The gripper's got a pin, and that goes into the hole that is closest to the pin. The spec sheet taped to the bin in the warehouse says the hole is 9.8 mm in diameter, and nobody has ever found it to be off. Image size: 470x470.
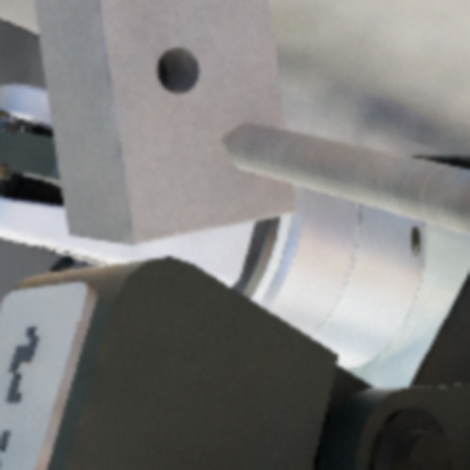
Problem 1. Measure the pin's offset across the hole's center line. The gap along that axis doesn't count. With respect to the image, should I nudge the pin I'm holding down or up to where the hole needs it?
up
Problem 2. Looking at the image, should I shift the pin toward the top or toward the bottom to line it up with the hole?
Shift it toward the top of the image.
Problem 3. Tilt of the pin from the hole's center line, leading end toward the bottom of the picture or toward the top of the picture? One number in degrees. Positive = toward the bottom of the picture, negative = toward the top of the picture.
-6.9
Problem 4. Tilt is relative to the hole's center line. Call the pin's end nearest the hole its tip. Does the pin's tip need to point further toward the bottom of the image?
Yes
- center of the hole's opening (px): (178, 70)
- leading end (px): (229, 141)
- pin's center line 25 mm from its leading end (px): (293, 157)
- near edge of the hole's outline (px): (157, 72)
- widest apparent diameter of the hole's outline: 47 px
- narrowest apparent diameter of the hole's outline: 42 px
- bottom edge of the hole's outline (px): (180, 94)
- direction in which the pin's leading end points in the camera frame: [-0.43, -0.21, 0.88]
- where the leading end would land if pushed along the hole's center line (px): (180, 142)
